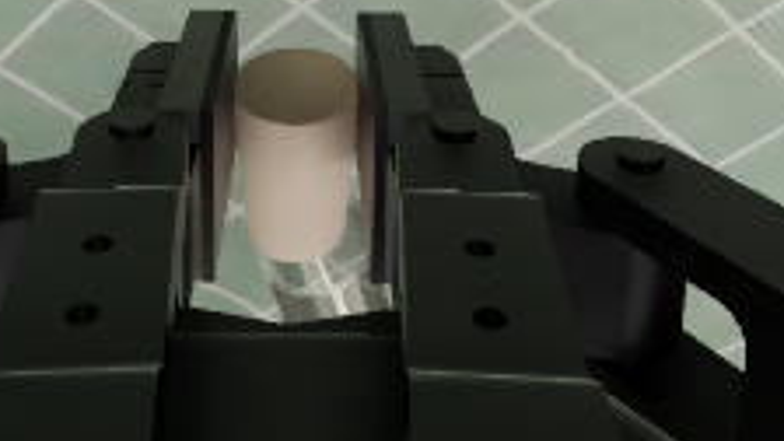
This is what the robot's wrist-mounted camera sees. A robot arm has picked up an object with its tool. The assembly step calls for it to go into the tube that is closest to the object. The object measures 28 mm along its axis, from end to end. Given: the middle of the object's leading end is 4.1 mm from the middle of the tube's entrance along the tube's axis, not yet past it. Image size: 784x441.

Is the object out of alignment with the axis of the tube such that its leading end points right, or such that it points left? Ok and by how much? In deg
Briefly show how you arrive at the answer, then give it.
Leading end at (295, 227)
20 mm back along its center line: (296, 125)
If it were straight, that would be at (264, 147)
The difference has a component of 37.3 px right
At about 6.82 px/mm, that's 37.3 / 6.82 = 5.5 mm
Its rear end leans asin(5.5 / 20) = 16° that way, so its leading end points left
Answer: 16 degrees left
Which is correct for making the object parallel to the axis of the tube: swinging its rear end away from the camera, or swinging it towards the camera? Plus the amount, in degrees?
7 degrees towards
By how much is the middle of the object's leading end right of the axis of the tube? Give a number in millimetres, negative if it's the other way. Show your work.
Leading end at (295, 227), tube at (314, 237)
Gap along the axis ≈ 4.1 mm
Pushed straight in, it lands at (301, 242)
Its miss has a component of 13.9 px left
Scale that way ≈ 6.32 px/mm
Offset = 13.9 / 6.32 = 2.2 mm
Answer: -2.2
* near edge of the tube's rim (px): (331, 282)
